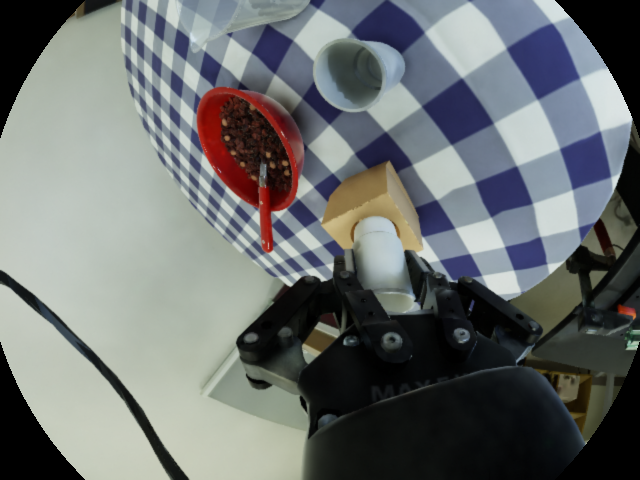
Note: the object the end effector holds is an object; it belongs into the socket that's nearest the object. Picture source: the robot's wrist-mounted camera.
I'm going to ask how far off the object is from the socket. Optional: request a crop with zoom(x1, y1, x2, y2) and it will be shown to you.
zoom(240, 130, 460, 350)
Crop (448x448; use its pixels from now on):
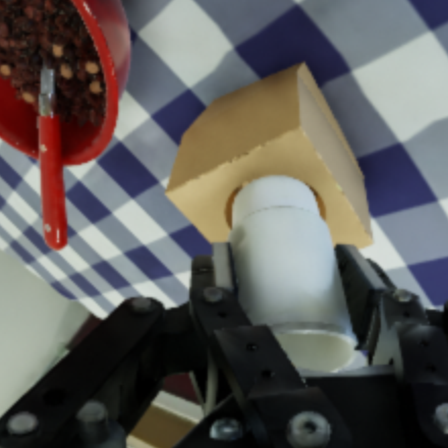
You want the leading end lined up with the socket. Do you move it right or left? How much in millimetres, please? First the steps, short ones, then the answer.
Leading end at (273, 199), socket at (275, 215)
Gap along the axis ≈ 6.5 mm
Pushed straight in, it lands at (273, 188)
Its miss has a component of 3.0 px left
Scale that way ≈ 2.35 px/mm
Offset = 3.0 / 2.35 = 1.3 mm
Answer: 1.3 mm right
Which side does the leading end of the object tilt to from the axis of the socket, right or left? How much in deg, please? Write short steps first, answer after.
Leading end at (273, 199)
50 mm back along its center line: (285, 309)
If it were straight, that would be at (266, 298)
The difference has a component of 19.7 px right
At about 2.98 px/mm, that's 19.7 / 2.98 = 6.6 mm
Its rear end leans asin(6.6 / 50) = 8° that way, so its leading end points left
Answer: 8° left
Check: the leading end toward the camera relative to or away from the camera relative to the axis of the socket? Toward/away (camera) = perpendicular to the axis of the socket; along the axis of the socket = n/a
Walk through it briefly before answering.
Leading end at (273, 199), socket at (275, 215)
Gap along the axis ≈ 6.5 mm
Pushed straight in, it lands at (273, 188)
Its miss has a component of 27.1 px toward the camera
Scale that way ≈ 1.79 px/mm
Offset = 27.1 / 1.79 = 15.1 mm
Answer: toward
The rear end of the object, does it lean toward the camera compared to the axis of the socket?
no
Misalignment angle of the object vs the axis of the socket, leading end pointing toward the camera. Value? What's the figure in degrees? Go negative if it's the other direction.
8
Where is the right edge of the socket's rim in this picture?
(326, 218)
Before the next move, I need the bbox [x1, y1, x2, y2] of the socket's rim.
[225, 175, 326, 251]
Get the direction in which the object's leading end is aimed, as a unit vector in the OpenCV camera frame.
[0.06, -0.78, 0.63]
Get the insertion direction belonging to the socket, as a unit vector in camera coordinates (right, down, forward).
[0.20, -0.69, 0.70]
